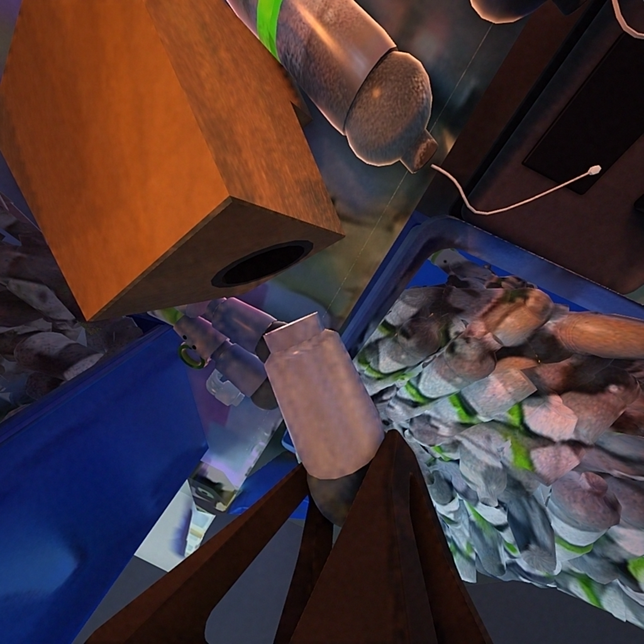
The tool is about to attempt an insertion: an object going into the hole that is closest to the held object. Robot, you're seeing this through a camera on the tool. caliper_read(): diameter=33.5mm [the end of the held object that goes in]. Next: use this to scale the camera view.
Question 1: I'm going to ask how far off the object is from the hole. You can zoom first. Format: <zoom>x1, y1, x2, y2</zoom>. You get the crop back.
<zoom>90, 140, 480, 530</zoom>
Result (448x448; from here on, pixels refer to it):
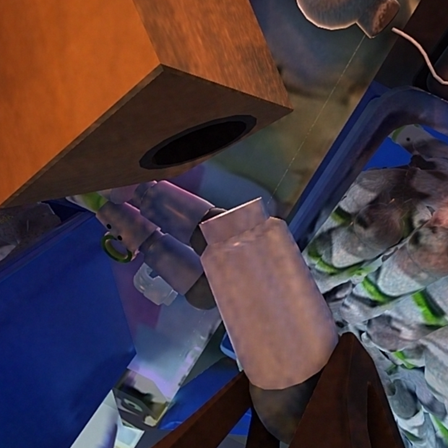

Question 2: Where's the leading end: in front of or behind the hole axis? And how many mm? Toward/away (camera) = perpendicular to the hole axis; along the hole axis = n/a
in front, 6.6 mm

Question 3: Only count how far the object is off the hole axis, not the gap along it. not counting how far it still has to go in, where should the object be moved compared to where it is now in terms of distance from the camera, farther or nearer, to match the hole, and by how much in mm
farther, 6.6 mm

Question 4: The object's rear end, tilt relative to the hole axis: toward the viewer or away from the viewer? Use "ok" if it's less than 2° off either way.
ok

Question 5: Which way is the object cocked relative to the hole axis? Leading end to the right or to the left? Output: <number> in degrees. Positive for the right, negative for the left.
0

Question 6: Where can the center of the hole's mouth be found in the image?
[201, 144]

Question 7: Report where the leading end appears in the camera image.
[230, 210]

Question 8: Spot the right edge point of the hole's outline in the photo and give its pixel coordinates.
[247, 126]

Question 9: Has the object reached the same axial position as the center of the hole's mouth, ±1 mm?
no

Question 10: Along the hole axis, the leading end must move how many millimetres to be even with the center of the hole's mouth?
24.8 mm

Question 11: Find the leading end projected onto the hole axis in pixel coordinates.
[230, 210]

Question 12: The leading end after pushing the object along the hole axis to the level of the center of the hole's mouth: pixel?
[199, 139]

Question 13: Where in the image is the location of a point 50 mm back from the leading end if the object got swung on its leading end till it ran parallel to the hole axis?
[290, 345]
